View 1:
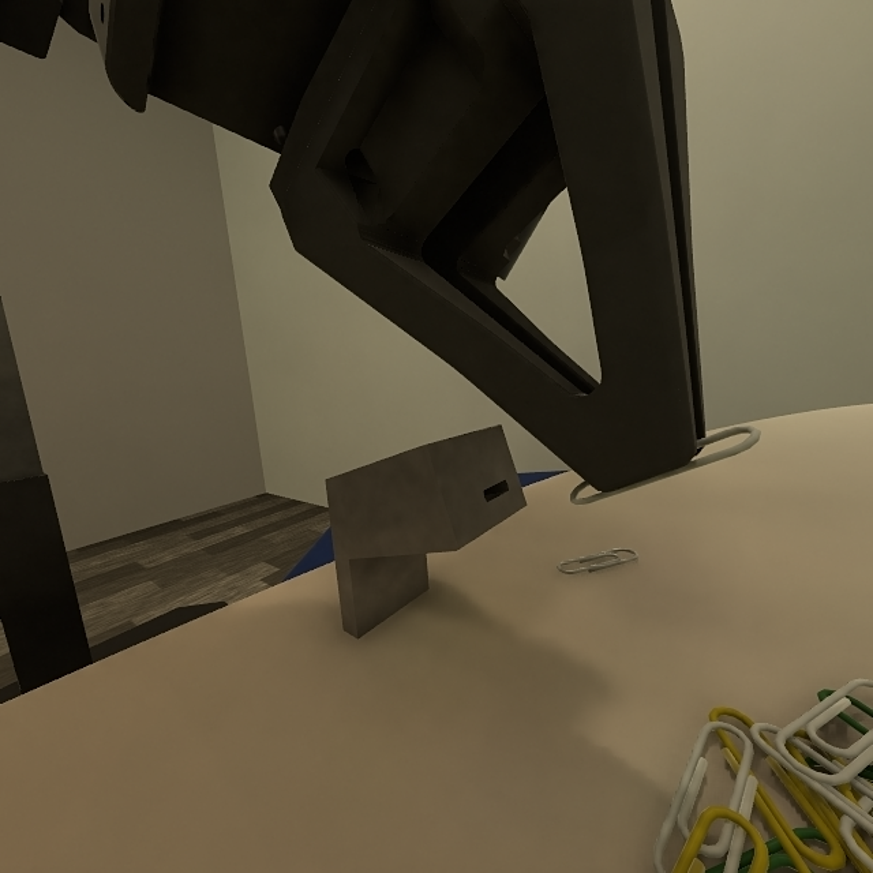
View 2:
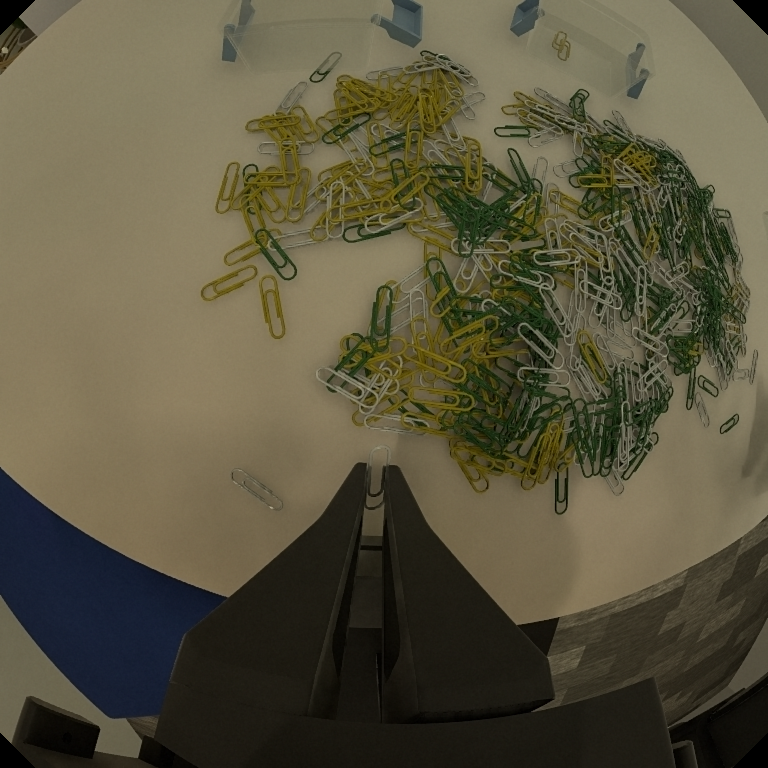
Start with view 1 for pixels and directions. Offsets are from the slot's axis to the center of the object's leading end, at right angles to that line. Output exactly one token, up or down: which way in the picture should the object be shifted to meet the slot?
up
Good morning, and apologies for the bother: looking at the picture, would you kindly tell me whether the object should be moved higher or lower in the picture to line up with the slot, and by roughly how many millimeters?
Higher, by 3.8 mm
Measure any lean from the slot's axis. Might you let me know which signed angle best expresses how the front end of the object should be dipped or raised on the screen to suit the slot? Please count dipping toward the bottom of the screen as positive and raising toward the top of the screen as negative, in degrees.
-10°
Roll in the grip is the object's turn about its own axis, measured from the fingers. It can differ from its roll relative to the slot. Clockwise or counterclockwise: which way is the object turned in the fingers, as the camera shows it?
counterclockwise
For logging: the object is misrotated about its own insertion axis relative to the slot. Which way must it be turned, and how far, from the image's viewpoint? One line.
clockwise 18 degrees
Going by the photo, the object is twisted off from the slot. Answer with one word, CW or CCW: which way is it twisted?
CCW
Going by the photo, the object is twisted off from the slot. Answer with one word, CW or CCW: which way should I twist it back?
CW
